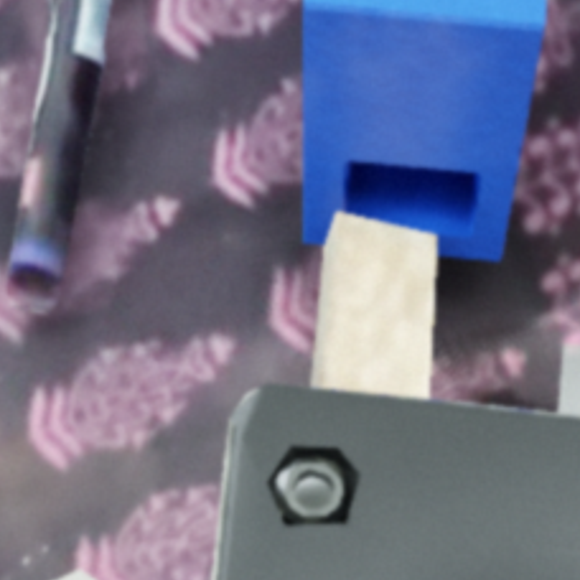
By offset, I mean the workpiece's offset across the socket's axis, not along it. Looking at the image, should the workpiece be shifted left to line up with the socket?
No
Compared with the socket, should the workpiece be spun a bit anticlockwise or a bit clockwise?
anticlockwise
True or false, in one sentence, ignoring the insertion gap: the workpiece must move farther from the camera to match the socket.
False, it must not move farther from the camera.
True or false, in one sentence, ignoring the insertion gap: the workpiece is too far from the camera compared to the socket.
True, it is too far from the camera.
